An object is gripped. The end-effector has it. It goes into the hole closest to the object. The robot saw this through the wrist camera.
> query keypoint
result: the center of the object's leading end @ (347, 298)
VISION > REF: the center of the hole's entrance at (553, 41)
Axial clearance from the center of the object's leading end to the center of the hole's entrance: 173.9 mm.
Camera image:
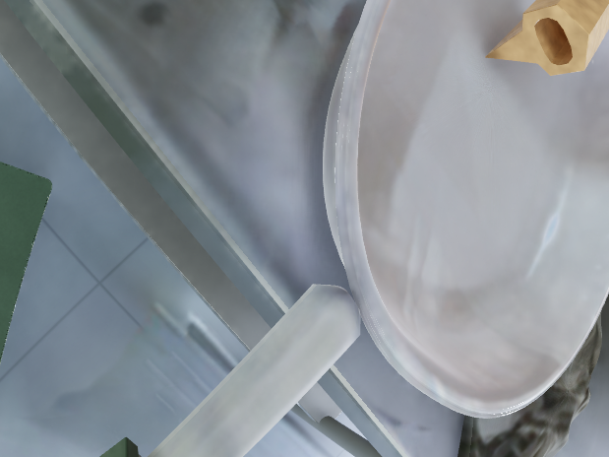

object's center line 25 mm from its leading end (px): (290, 358)
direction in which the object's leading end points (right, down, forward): [0.70, -0.66, 0.28]
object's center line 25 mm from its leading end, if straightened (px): (290, 358)
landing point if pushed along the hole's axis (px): (557, 49)

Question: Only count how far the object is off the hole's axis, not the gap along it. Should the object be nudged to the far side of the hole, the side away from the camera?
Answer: No

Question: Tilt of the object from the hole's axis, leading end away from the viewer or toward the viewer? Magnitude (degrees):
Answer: 1° away

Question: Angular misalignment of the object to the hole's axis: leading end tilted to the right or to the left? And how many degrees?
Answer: 1° left
